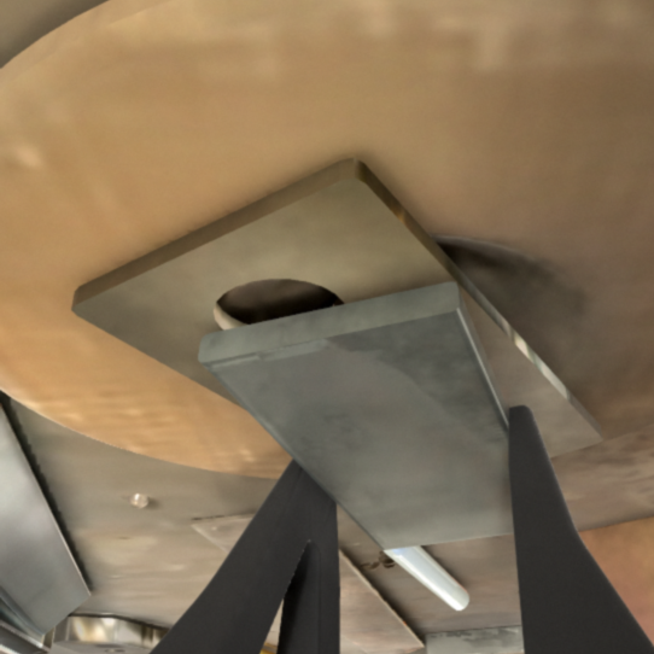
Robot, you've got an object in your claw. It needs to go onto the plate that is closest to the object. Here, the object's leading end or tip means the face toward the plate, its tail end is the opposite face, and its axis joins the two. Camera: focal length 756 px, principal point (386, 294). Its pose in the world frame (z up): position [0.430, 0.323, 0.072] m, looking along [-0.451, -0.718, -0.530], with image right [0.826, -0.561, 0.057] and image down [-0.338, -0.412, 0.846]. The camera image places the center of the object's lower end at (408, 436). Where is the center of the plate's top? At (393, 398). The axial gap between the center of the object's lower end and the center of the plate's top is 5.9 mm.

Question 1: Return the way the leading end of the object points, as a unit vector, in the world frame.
[-0.02, -0.11, -0.99]
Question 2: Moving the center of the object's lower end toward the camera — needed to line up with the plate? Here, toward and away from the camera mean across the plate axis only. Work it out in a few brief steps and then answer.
Leading end at (408, 436), plate at (393, 398)
Gap along the axis ≈ 5.9 mm
Pushed straight on, it lands at (405, 405)
Its miss has a component of 7.7 px away from the camera
Scale that way ≈ 2.26 px/mm
Offset = 7.7 / 2.26 = 3.4 mm
Answer: yes
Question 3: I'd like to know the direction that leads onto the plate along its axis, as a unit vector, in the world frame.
[0.00, 0.00, -1.00]
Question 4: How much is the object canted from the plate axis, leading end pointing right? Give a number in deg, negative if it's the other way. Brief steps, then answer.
Leading end at (408, 436)
10 mm back along its center line: (410, 489)
If it were straight, that would be at (412, 491)
The difference has a component of 2.2 px left
At about 5.87 px/mm, that's 2.2 / 5.87 = 0.4 mm
Its tail end leans asin(0.4 / 10) = 2° that way, so its leading end points right
Answer: +2
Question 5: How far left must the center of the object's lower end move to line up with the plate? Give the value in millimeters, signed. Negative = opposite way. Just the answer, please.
+2.2
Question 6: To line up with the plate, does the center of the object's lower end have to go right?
no
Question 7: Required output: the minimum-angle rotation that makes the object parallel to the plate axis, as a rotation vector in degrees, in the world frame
[6, -1, 0]
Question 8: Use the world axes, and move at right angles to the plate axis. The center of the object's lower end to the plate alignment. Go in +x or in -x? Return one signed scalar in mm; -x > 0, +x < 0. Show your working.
Move right ≈ -2.2 mm, along [0.85, -0.52, 0.00]
Move away from the camera ≈ -3.4 mm, along [-0.52, -0.85, 0.00]
x: -2.2 × 0.85 + -3.4 × -0.52 = -0.1 mm
Answer: +0.1
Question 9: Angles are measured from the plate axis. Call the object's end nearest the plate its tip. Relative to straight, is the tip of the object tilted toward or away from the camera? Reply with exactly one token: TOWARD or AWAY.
AWAY
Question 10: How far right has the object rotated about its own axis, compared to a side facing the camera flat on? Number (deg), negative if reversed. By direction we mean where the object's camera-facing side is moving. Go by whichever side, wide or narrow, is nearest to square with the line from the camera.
-16
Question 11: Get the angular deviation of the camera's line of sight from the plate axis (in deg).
66
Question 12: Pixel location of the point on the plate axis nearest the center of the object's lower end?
(395, 429)
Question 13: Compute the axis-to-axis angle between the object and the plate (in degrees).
7
